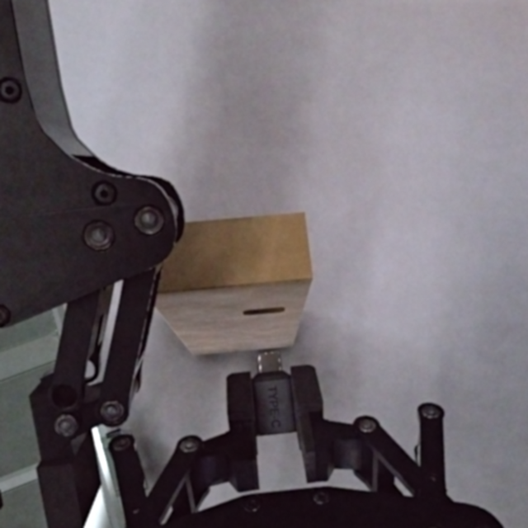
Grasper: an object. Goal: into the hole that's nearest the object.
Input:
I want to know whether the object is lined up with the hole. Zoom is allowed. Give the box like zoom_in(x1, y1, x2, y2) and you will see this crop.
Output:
zoom_in(190, 230, 390, 430)
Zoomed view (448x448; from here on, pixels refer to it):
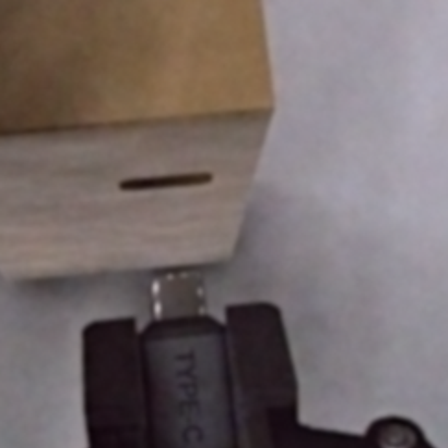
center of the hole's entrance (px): (165,182)
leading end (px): (175,275)
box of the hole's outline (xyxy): [117, 171, 214, 192]
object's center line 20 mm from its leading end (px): (190,414)
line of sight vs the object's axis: 79 degrees
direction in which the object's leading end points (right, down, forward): [-0.10, -0.93, 0.35]
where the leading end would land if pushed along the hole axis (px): (166,178)
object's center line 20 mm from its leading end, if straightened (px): (188,414)
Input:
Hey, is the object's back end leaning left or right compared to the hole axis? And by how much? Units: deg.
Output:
right, 1 degree
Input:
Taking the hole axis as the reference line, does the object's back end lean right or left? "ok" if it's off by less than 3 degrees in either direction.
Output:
ok
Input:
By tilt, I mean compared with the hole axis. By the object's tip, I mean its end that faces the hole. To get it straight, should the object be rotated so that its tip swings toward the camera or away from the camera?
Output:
Toward the camera
